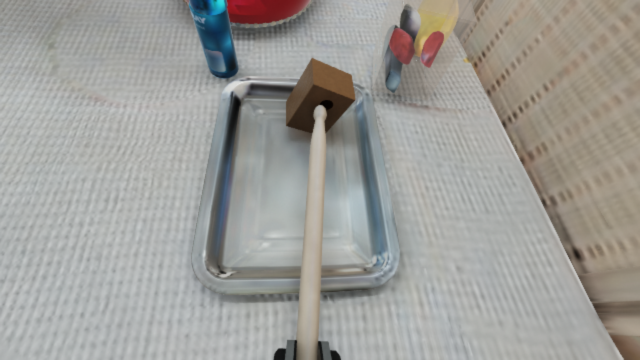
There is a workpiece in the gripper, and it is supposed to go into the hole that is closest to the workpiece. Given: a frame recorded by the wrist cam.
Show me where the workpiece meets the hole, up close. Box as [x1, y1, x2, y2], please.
[260, 60, 360, 160]
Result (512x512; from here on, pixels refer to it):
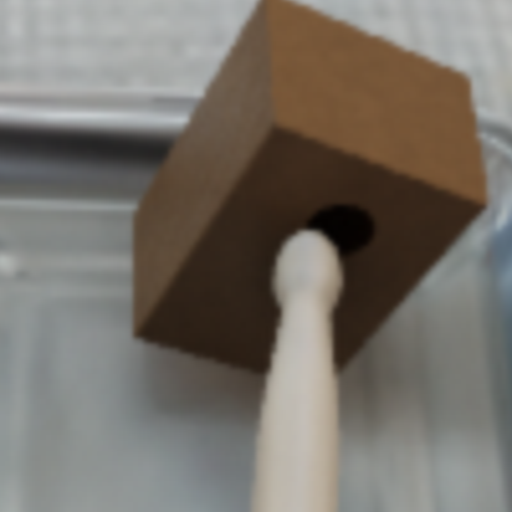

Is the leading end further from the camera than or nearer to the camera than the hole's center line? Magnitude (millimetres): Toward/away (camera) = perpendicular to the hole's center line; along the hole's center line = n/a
0.6 mm nearer

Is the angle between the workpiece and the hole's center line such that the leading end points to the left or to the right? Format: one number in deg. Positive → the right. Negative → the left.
6

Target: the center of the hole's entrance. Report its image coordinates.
(340,230)

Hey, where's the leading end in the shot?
(310,237)

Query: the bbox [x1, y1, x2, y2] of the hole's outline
[304, 204, 375, 255]

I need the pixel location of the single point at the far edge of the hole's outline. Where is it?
(341,255)

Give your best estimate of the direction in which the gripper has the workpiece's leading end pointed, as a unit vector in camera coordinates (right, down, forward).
[0.04, -0.90, 0.44]

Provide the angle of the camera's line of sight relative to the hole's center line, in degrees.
47

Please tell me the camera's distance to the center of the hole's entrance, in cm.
28.9 cm

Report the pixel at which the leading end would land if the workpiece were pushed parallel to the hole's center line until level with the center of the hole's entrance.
(309,231)

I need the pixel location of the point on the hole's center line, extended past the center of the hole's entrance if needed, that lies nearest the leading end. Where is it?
(340,236)
